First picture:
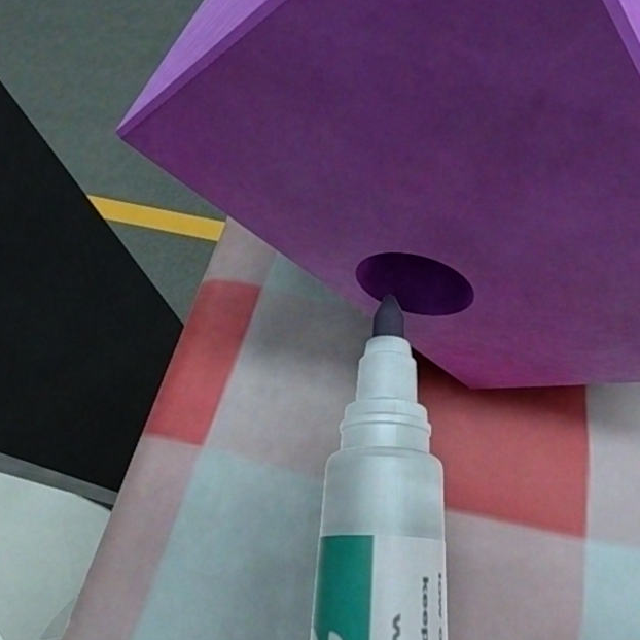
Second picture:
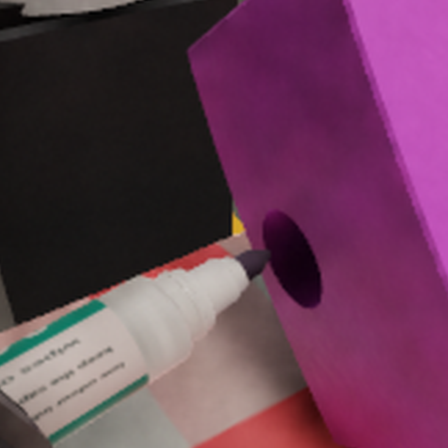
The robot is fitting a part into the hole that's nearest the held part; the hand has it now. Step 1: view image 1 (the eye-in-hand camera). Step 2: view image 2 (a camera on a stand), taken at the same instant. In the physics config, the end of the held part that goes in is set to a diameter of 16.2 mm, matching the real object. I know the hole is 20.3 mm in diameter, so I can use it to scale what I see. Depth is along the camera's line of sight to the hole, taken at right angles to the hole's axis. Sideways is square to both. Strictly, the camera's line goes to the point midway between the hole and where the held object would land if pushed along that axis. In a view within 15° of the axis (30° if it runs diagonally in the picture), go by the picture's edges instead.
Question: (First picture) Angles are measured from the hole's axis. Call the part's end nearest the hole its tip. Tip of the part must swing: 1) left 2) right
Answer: 2
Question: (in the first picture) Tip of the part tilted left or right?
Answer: Left
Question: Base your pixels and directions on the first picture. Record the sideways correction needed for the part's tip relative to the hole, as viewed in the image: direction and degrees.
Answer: Right, 12°
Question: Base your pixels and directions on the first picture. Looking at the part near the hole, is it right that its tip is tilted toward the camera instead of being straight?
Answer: No
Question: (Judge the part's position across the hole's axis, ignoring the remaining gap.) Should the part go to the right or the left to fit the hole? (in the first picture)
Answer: It should go to the right.
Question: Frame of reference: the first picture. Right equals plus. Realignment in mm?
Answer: 3.5 mm
